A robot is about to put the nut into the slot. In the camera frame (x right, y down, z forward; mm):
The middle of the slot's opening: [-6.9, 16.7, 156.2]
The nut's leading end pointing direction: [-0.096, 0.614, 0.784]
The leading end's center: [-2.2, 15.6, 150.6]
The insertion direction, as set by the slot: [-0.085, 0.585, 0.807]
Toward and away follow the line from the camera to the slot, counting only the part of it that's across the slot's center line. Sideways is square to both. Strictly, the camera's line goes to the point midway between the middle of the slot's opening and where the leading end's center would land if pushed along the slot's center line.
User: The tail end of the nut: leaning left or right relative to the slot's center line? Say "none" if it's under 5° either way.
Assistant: none

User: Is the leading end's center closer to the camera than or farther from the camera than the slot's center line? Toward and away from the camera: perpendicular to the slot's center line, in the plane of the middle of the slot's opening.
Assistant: closer

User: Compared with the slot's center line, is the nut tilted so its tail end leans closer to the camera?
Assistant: no

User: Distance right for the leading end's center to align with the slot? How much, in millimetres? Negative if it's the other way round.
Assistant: -4.4
